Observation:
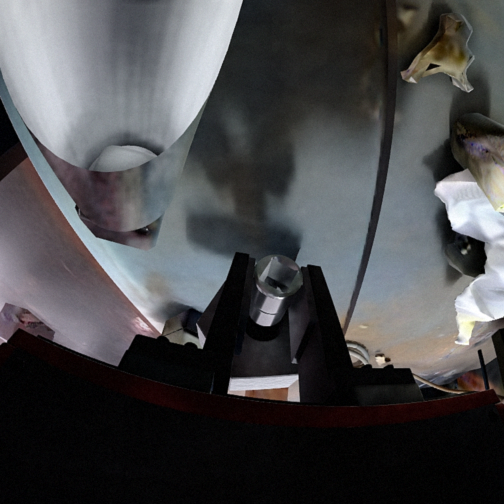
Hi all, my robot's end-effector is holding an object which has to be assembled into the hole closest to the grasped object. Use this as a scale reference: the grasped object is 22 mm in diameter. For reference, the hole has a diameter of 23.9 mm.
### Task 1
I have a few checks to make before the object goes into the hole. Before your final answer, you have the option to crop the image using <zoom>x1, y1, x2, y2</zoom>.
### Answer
<zoom>180, 210, 320, 350</zoom>
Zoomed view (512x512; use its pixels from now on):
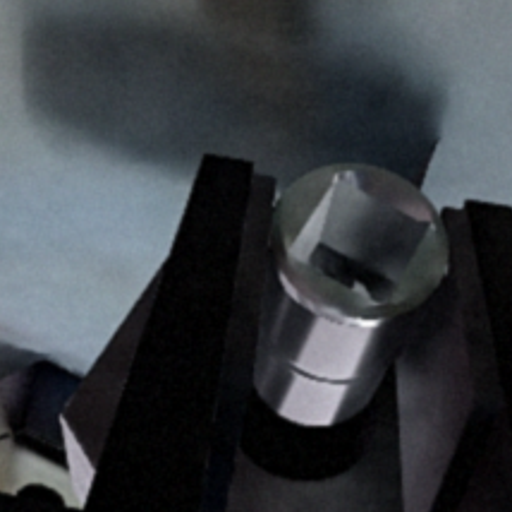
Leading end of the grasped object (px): [314, 366]
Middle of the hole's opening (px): [302, 410]
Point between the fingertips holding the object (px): [340, 273]
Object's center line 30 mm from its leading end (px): [349, 269]
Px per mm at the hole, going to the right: 6.4
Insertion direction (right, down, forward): [-0.11, 0.66, 0.75]
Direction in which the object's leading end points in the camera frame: [-0.10, 0.59, 0.80]
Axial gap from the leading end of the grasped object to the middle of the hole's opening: 8 mm
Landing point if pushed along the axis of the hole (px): [306, 391]

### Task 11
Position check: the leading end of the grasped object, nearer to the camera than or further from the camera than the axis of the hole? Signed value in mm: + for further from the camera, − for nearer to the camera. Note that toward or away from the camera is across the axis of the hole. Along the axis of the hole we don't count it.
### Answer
4

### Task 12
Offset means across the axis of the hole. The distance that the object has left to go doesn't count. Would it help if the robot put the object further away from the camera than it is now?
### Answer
No

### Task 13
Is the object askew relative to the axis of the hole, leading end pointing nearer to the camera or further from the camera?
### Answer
Further

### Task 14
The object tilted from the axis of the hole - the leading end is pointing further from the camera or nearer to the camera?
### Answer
Further
